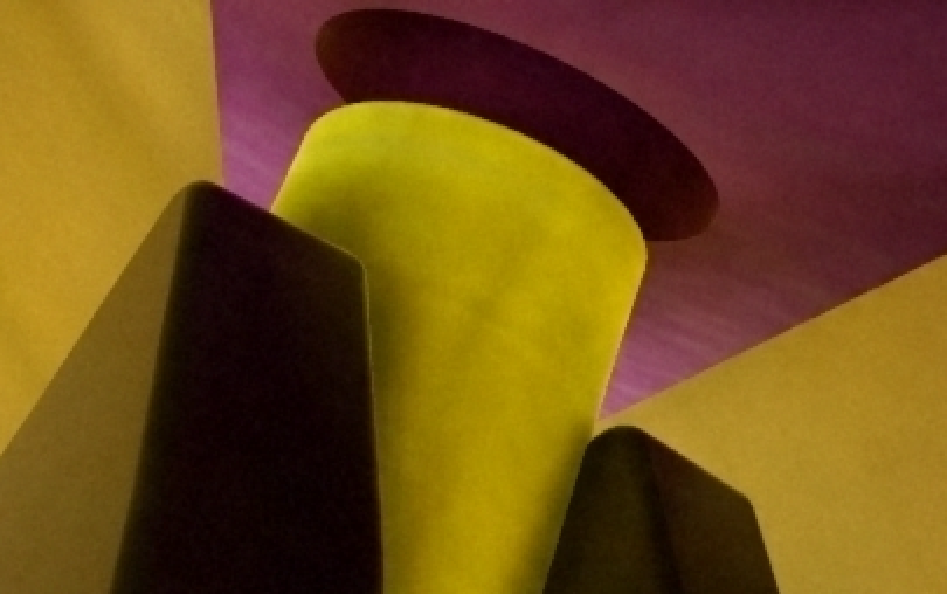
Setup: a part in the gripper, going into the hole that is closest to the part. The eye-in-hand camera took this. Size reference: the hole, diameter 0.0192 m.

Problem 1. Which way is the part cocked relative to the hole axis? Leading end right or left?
left
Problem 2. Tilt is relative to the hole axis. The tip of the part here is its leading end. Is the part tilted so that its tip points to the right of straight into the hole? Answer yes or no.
no
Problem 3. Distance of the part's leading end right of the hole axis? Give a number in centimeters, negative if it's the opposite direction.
-0.03
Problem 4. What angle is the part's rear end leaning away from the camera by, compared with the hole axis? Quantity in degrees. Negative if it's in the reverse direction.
-8.9
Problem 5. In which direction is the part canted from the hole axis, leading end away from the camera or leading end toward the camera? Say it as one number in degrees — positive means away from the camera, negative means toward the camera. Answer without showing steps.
8.9
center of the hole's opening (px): (512, 135)
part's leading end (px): (473, 207)
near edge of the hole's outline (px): (550, 55)
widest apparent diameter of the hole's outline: 441 px
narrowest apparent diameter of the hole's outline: 154 px
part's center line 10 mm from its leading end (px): (393, 409)
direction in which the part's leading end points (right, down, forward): [0.35, -0.90, 0.26]
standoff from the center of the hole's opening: 0.37 cm
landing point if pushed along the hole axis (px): (506, 134)
